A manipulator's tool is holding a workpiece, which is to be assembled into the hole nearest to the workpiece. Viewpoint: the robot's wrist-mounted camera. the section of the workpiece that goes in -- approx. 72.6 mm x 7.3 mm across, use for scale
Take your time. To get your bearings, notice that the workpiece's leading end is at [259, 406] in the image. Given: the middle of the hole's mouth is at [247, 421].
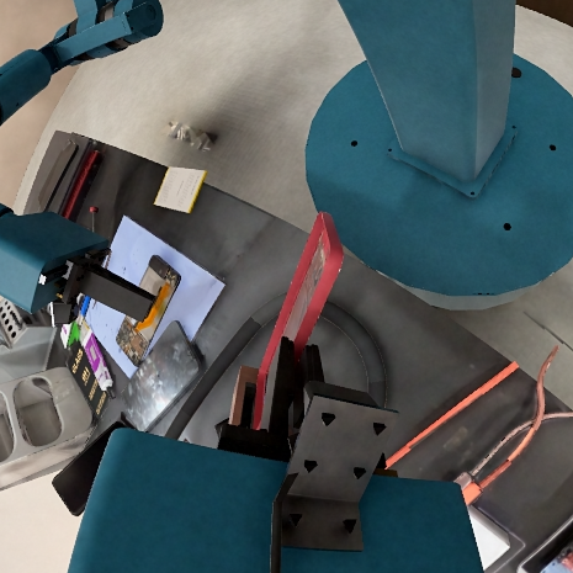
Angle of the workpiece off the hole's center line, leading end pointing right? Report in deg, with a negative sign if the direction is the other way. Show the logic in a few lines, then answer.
Leading end at [259, 406]
50 mm back along its center line: [277, 361]
If it were straight, that would be at [276, 361]
The difference has a component of 0.7 px right
At about 1.45 px/mm, that's 0.7 / 1.45 = 0.5 mm
Its tail end leans asin(0.5 / 50) = 1° that way, so its leading end points left
Answer: -1
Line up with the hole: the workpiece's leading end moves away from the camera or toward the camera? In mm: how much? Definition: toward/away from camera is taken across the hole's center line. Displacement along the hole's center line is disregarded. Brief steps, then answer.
Leading end at [259, 406], hole at [247, 421]
Gap along the axis ≈ 10.4 mm
Pushed straight in, it lands at [256, 414]
Its miss has a component of 10.0 px away from the camera
Scale that way ≈ 0.97 px/mm
Offset = 10.0 / 0.97 = 10.3 mm
Answer: 10.3 mm toward
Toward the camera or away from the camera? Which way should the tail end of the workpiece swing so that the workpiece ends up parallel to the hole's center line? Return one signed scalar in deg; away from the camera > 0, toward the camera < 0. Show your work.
Leading end at [259, 406]
50 mm back along its center line: [277, 361]
If it were straight, that would be at [276, 361]
The difference has a component of 1.0 px away from the camera
At about 0.95 px/mm, that's 1.0 / 0.95 = 1.1 mm
Its tail end leans asin(1.1 / 50) = 1° that way, so its leading end points toward the camera
Answer: -1
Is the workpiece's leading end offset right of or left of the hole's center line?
right
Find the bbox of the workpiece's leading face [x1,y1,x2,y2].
[251, 377, 265, 439]
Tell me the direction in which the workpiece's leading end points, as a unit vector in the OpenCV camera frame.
[-0.33, 0.72, 0.61]
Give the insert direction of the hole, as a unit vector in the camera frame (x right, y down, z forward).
[-0.31, 0.71, 0.63]
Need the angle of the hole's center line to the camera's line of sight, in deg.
38
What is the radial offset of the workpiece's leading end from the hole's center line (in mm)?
11.3
